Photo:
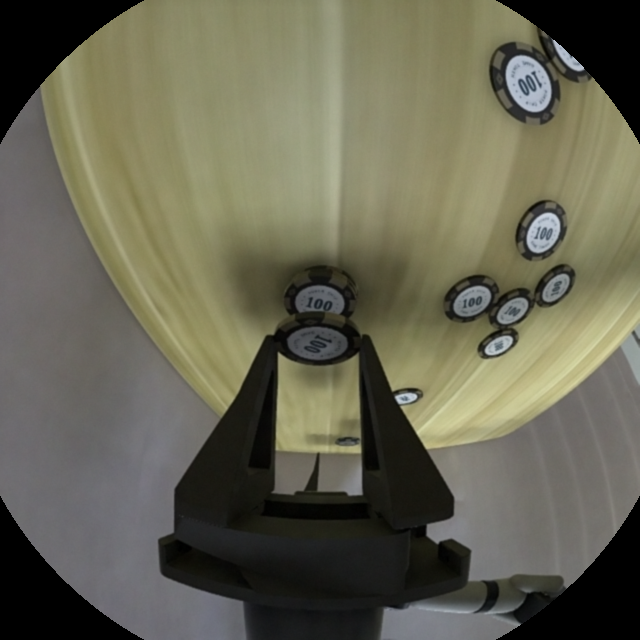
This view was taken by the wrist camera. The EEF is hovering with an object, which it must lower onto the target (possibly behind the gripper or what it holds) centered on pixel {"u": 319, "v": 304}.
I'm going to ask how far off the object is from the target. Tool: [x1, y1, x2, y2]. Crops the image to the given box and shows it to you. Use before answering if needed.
[220, 210, 410, 400]
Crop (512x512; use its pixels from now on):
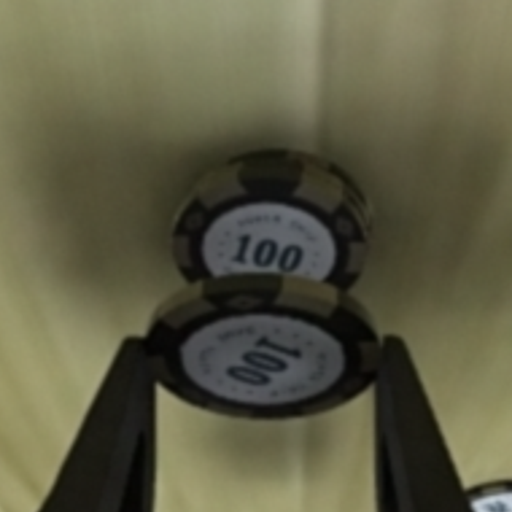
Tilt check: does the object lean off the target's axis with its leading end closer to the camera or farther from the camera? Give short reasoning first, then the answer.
If it were straight, the object would be seen about 53° from end-on
It's seen about 56° from end-on
Its rear end leans 56 - 53 = 3° farther from the camera, so its leading end points closer to the camera
Answer: Closer
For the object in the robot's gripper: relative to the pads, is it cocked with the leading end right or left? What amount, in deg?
Can't tell exactly from this view: probably between 20° left and 13° right. A closer look or another angle would help.
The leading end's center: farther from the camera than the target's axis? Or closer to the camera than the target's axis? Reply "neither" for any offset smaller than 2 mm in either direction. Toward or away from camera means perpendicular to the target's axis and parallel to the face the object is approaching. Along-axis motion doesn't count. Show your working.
Leading end at (263, 348), target at (268, 254)
Gap along the axis ≈ 28.6 mm
Pushed straight on, it lands at (270, 232)
Its miss has a component of 22.3 px closer to the camera
Scale that way ≈ 3.58 px/mm
Offset = 22.3 / 3.58 = 6.2 mm
Answer: Closer
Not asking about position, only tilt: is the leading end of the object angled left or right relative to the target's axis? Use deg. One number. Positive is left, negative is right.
1
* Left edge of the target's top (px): (170, 248)
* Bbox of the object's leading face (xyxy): [145, 271, 382, 405]
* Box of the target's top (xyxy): [172, 177, 367, 317]
